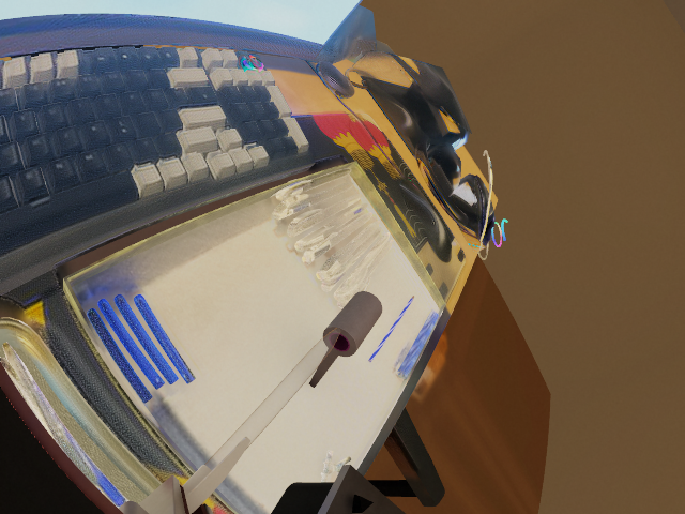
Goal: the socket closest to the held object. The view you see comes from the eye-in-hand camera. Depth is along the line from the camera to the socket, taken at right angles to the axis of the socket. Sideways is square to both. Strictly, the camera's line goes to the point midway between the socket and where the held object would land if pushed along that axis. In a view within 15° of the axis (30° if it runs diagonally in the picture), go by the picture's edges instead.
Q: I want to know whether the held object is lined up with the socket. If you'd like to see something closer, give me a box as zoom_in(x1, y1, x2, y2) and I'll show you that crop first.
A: zoom_in(280, 270, 390, 380)
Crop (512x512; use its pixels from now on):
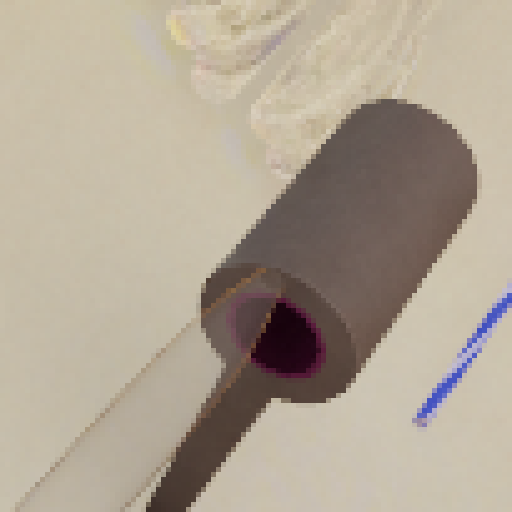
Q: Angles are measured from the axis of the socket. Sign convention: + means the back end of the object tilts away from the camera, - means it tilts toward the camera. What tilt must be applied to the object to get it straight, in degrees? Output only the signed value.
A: -6
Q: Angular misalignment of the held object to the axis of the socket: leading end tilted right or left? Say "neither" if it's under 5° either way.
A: neither
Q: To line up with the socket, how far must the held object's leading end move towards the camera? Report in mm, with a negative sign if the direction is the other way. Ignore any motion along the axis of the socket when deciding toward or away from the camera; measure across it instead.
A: -10
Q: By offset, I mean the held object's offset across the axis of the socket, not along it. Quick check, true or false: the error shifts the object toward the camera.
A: True
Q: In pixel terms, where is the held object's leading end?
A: [271, 279]
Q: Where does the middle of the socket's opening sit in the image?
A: [275, 336]
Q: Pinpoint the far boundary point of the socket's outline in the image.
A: [256, 360]
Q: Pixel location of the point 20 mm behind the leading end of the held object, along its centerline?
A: [177, 388]
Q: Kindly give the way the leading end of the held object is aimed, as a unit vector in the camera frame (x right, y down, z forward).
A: [0.51, -0.47, 0.72]
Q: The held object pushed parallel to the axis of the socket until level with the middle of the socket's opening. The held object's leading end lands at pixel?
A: [279, 270]
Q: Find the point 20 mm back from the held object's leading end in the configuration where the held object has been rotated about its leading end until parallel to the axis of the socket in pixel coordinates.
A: [187, 382]
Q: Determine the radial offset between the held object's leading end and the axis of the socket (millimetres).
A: 11
